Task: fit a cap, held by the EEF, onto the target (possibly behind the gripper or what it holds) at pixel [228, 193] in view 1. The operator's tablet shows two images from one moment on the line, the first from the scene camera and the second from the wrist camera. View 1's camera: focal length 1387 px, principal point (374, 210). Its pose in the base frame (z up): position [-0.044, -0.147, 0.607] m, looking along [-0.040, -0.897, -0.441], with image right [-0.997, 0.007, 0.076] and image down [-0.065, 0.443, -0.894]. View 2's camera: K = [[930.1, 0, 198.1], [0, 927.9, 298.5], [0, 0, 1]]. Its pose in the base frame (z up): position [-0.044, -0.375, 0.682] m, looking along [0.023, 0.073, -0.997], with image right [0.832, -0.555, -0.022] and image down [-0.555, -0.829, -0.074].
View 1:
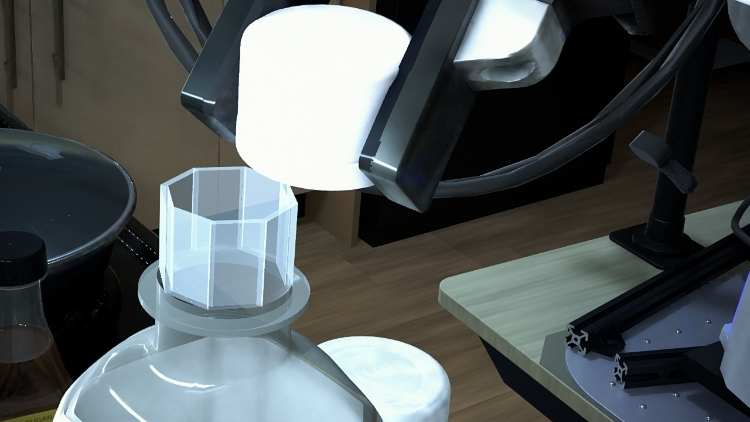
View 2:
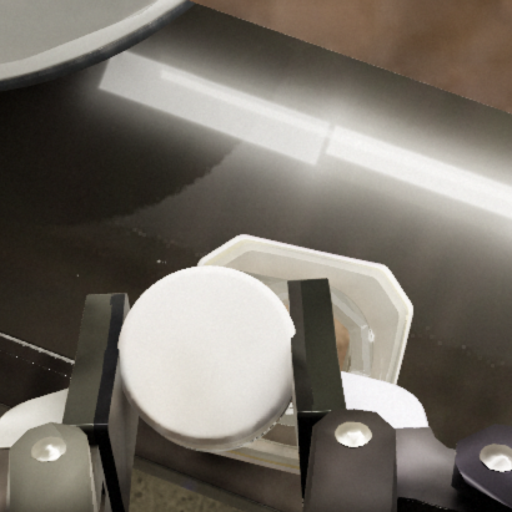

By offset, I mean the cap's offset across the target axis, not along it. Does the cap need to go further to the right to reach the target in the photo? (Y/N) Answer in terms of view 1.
N
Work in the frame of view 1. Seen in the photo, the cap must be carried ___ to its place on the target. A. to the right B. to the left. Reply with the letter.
B
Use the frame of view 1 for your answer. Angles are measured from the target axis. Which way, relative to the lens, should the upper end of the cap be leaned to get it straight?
Away from the lens
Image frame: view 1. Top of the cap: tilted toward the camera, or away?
Toward
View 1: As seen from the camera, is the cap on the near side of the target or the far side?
near
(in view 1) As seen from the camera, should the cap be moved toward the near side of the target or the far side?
far
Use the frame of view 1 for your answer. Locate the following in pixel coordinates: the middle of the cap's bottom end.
(324, 145)
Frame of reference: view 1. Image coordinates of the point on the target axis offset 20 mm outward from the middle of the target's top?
(231, 94)
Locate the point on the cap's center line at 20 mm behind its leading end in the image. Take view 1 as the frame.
(331, 44)
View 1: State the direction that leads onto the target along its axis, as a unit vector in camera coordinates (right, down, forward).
[-0.08, 0.89, 0.44]
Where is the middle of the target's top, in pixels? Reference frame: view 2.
(308, 352)
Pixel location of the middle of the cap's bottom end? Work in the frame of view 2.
(214, 367)
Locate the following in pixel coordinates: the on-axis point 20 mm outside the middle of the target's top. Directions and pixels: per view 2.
(319, 350)
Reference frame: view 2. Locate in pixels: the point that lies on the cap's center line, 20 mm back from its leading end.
(206, 356)
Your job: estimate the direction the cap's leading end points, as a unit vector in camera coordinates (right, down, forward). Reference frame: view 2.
[0.08, 0.16, 0.98]
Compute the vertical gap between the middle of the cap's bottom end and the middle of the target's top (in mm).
14.6 mm
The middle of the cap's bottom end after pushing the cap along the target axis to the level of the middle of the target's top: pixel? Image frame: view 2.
(214, 367)
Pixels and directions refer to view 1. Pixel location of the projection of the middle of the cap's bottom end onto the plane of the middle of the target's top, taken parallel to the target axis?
(319, 218)
